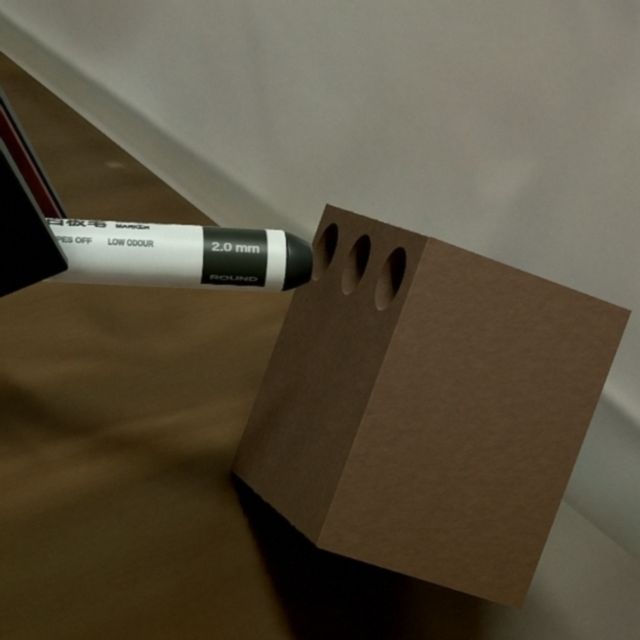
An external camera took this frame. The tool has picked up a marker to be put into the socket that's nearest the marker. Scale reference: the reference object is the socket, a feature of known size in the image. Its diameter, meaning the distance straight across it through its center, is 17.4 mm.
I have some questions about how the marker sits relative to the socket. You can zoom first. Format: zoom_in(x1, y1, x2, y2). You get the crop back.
zoom_in(70, 0, 460, 390)
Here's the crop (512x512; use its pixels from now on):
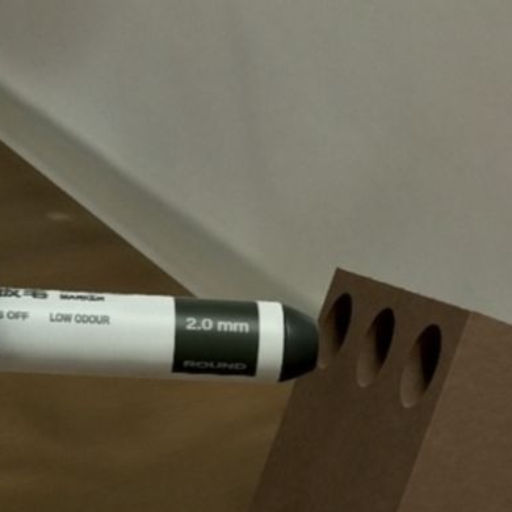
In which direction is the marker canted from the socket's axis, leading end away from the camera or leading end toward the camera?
Toward
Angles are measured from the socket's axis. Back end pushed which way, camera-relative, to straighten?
Toward the camera.
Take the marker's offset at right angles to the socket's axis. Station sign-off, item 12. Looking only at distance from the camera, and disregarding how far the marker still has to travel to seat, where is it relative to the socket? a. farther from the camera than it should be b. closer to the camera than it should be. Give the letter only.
b
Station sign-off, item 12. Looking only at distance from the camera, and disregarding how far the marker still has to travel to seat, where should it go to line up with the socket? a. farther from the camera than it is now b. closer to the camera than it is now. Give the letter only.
a
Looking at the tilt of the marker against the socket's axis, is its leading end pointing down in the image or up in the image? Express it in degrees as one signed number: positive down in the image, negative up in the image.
-17
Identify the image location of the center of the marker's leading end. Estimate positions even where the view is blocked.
(316, 344)
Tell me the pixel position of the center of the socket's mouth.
(375, 347)
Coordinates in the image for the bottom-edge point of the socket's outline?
(361, 386)
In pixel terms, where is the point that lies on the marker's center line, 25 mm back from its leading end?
(194, 339)
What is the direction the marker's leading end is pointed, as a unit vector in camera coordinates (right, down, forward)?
[0.99, 0.04, 0.15]
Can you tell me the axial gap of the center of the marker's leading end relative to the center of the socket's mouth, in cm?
1.48
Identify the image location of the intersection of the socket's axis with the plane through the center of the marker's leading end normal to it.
(311, 324)
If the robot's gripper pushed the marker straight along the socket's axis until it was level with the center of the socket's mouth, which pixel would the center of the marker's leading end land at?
(380, 367)
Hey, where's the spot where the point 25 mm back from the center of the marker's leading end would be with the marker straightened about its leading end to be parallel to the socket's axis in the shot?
(204, 305)
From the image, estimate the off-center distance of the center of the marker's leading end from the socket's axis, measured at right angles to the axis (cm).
0.81
